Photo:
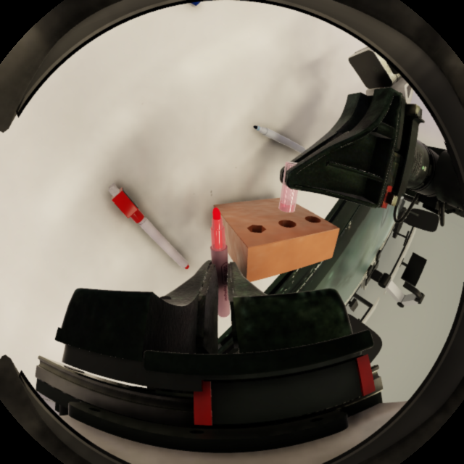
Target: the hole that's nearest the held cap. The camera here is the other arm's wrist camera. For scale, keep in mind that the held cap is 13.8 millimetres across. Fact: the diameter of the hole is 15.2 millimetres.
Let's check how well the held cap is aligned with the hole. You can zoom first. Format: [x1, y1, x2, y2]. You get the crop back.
[230, 150, 330, 250]
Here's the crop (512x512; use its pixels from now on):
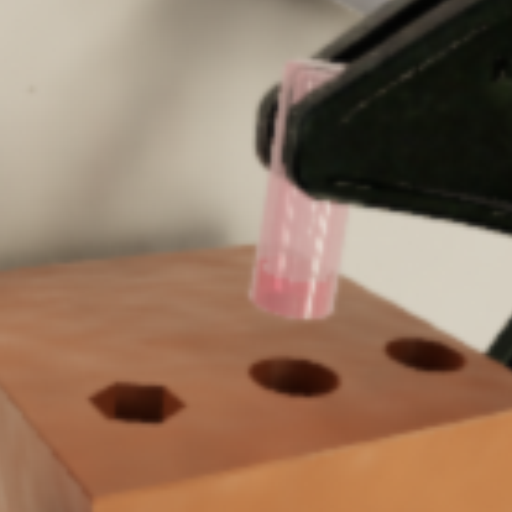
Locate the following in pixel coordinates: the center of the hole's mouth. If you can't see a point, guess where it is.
(294, 376)
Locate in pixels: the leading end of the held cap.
(291, 304)
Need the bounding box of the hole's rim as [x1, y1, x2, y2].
[248, 357, 340, 396]
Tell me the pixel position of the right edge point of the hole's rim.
(340, 382)
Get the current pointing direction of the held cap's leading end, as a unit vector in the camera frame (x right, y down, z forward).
[-0.06, 0.89, 0.45]
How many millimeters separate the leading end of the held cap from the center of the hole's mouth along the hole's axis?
11.1 mm
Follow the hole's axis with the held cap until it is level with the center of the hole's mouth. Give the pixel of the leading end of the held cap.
(284, 366)
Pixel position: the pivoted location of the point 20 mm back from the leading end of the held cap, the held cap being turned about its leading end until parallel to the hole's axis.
(302, 183)
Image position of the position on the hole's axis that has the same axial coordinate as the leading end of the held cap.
(301, 312)
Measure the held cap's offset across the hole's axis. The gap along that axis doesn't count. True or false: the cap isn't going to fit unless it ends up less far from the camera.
True
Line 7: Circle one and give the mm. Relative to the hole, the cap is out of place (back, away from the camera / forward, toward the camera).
Back, away from the camera, 3.3 mm
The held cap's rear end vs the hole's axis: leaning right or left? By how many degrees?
3 degrees right
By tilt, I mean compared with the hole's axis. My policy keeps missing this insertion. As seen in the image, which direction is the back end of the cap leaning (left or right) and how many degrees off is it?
Right, 3 degrees
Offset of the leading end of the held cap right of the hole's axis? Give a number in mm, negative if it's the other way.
-1.9
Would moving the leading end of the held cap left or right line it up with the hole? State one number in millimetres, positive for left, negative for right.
-1.9
